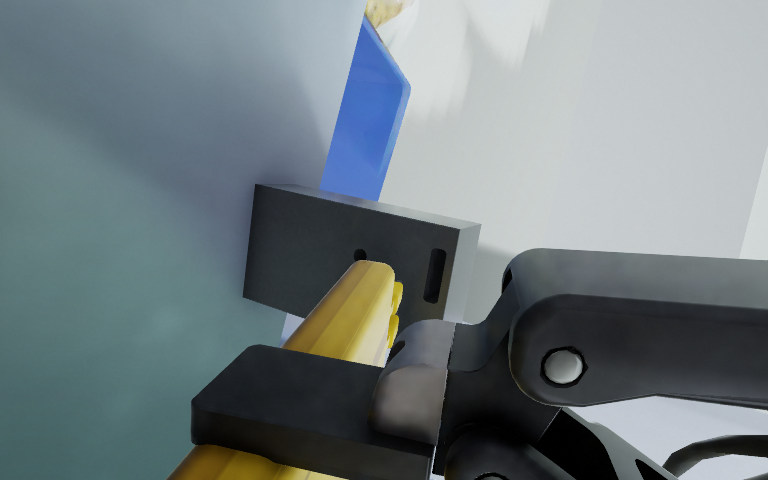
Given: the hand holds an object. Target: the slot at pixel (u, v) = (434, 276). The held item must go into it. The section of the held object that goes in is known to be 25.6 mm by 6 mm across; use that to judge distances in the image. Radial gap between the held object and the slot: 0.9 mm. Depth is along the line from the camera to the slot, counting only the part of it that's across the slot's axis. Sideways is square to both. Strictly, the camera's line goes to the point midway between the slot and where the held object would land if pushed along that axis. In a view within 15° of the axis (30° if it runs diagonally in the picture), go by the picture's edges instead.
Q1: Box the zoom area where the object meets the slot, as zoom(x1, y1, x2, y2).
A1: zoom(210, 140, 490, 420)
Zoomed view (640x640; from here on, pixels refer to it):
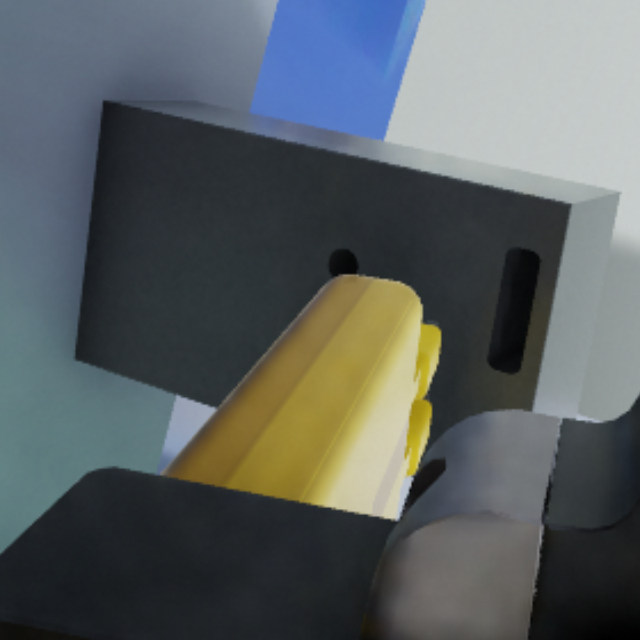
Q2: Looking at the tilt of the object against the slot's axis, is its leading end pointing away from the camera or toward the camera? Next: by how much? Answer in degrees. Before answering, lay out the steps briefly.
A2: Leading end at (426, 371)
50 mm back along its center line: (384, 471)
If it were straight, that would be at (306, 432)
The difference has a component of 47.0 px toward the camera
At about 4.98 px/mm, that's 47.0 / 4.98 = 9.4 mm
Its back end leans asin(9.4 / 50) = 11° that way, so its leading end points away from the camera
Answer: 11° away
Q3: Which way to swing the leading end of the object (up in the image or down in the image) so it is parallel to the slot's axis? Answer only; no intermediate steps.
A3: Down
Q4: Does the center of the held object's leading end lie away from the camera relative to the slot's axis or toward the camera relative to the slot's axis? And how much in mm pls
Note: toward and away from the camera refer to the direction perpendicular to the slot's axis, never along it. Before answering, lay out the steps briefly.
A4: Leading end at (426, 371), slot at (513, 311)
Gap along the axis ≈ 11.5 mm
Pushed straight in, it lands at (448, 360)
Its miss has a component of 80.4 px away from the camera
Scale that way ≈ 4.21 px/mm
Offset = 80.4 / 4.21 = 19.1 mm
Answer: 19.1 mm away
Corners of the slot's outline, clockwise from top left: (507, 244), (542, 253), (519, 376), (485, 367)
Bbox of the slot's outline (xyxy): [485, 244, 542, 376]
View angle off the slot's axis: 22°
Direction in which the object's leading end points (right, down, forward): [0.17, -0.21, 0.96]
